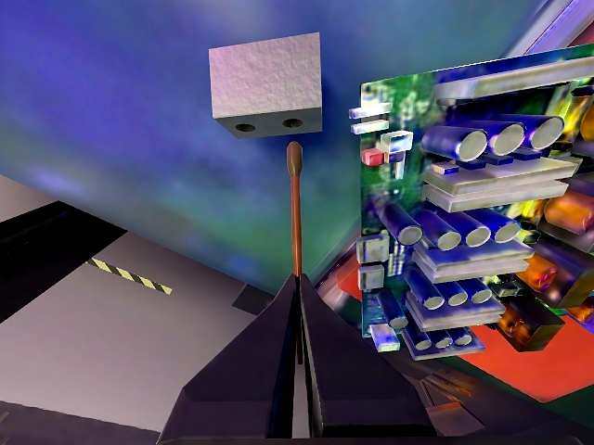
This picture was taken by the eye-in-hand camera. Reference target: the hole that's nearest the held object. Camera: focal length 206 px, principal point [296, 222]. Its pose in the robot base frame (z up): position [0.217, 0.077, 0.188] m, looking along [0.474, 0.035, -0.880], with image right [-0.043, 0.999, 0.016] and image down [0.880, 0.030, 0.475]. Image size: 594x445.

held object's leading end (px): [294, 143]
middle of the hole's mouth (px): [292, 123]
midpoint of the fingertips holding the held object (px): [298, 282]

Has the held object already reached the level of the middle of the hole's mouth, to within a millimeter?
no
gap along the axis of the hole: 12.4 mm
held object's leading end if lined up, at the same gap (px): [293, 144]
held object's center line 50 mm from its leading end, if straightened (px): [298, 229]
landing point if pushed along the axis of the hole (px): [293, 121]

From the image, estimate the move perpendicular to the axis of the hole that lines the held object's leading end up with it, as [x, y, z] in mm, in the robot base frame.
[1.1, -0.5, -2.1]

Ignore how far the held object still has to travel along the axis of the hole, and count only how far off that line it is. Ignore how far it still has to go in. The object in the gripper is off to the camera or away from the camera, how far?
To the camera, 2.4 mm.

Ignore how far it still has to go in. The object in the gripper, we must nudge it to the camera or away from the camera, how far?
Away from the camera, 2.4 mm.

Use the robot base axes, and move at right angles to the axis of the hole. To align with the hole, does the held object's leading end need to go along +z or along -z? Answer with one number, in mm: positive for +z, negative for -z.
-2.1

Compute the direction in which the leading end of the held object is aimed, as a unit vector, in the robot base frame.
[-0.82, -0.05, -0.58]

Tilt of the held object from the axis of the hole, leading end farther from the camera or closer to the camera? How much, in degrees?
farther, 9.6°

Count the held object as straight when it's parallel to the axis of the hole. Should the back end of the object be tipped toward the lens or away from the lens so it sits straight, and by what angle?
Away from the lens, 9.6°

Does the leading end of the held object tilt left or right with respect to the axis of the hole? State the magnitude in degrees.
right, 0.8°

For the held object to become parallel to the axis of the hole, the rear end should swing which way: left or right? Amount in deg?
right, 0.8°
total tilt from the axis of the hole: 9.6°
